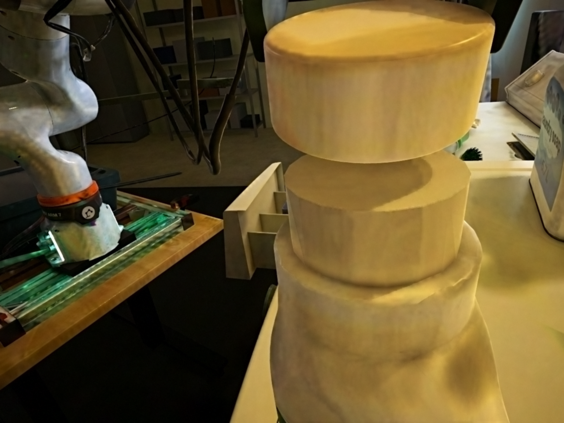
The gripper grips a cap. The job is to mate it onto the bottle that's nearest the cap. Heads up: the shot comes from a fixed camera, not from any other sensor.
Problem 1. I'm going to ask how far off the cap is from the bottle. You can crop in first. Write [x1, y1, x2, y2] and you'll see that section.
[160, 0, 470, 310]
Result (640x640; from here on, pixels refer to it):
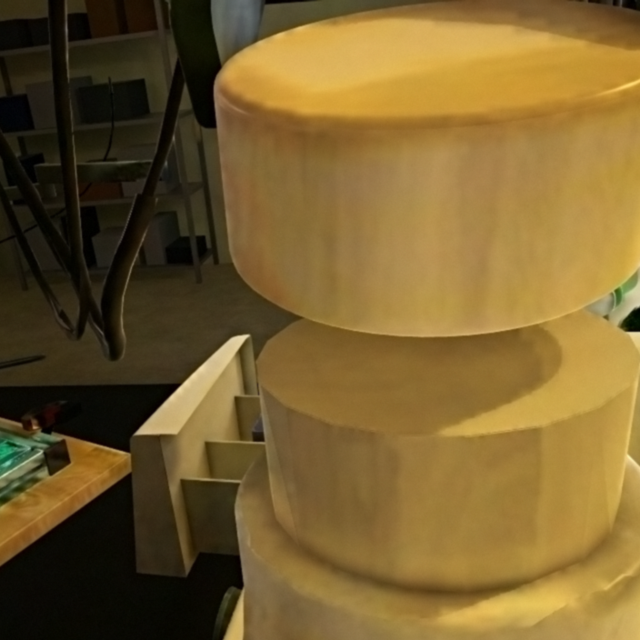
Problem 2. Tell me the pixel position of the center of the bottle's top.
(437,347)
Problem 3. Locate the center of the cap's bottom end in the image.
(427,234)
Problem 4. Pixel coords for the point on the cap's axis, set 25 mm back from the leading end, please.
(435,58)
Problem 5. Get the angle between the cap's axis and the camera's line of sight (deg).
65 degrees
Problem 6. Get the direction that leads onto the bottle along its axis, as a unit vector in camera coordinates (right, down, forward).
[0.11, 0.87, 0.47]
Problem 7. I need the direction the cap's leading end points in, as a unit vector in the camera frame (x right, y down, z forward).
[0.11, 0.76, 0.64]
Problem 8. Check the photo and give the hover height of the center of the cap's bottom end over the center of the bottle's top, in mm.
14 mm
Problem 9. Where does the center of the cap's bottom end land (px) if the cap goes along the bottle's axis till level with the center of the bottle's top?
(426,322)
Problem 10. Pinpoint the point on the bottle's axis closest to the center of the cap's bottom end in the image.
(438,252)
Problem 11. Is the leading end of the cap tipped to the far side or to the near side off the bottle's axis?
far side
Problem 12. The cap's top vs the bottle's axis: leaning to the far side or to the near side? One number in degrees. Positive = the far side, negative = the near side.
-11
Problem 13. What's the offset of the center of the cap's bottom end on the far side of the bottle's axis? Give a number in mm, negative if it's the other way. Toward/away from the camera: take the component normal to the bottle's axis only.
11
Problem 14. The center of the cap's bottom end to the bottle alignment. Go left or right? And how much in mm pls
right, 2 mm
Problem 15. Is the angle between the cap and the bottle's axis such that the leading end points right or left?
left
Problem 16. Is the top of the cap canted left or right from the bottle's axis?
right
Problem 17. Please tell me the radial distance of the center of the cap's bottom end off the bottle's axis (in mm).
11 mm
